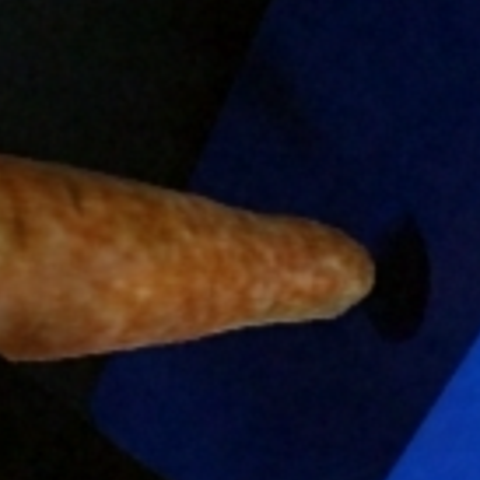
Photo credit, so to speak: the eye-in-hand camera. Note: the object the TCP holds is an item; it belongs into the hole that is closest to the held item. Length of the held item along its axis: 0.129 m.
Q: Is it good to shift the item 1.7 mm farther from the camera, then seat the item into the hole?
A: No. That move goes the wrong way. Swing the item's tail end 6° farther from the camera, pivoting on its leading end. Move the item 1.7 mm closer to the camera. Then slide it straight in.
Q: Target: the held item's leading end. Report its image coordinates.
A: x=370, y=271
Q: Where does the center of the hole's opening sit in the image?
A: x=393, y=272
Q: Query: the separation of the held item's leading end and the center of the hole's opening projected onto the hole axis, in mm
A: 1.4 mm
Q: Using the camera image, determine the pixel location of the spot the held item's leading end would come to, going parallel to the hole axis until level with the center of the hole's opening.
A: x=384, y=271
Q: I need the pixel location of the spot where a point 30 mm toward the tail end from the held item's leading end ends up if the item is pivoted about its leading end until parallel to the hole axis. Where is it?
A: x=78, y=267
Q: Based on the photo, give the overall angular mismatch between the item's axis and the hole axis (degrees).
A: 6°
